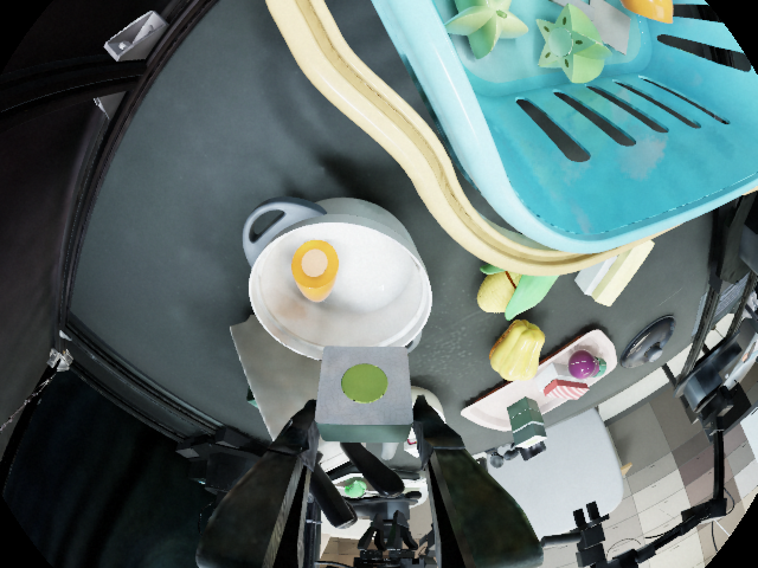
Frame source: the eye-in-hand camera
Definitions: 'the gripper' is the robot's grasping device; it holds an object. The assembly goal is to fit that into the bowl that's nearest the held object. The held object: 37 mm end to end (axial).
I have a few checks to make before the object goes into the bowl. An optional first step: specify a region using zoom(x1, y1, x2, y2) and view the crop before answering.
zoom(260, 150, 640, 530)
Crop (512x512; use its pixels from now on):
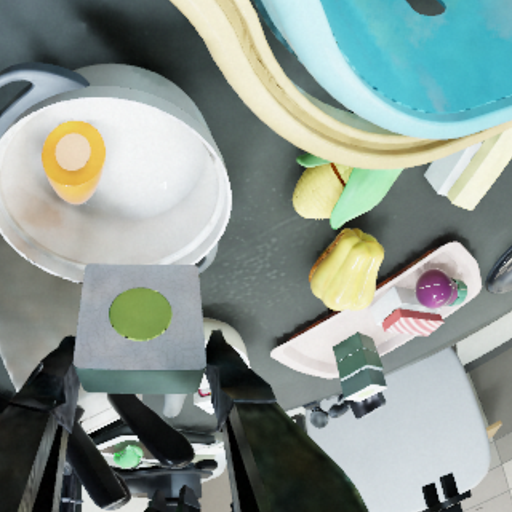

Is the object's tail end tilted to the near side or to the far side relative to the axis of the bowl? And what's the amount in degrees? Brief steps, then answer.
If it were straight, the object would be seen about 53° from end-on
It's seen about 55° from end-on
Its tail end leans 55 - 53 = 2° to the far side, so its leading end points to the near side
So: far side, 2°

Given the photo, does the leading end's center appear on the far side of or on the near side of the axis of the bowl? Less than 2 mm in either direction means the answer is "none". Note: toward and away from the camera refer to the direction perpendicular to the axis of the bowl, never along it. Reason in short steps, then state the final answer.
Leading end at [141, 282], bowl at [105, 211]
Gap along the axis ≈ 51.7 mm
Pushed straight in, it lands at [144, 187]
Its miss has a component of 27.4 px to the near side
Scale that way ≈ 1.68 px/mm
Offset = 27.4 / 1.68 = 16.3 mm
So: near side

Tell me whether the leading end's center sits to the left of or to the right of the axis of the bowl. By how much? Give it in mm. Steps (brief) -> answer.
Leading end at [141, 282], bowl at [105, 211]
Gap along the axis ≈ 51.7 mm
Pushed straight in, it lands at [144, 187]
Its miss has a component of 36.9 px right
Scale that way ≈ 2.24 px/mm
Offset = 36.9 / 2.24 = 16.5 mm
So: right, 16.5 mm
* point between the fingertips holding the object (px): [141, 338]
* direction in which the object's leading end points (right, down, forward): [-0.01, -0.65, 0.76]
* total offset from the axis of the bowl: 23.2 mm
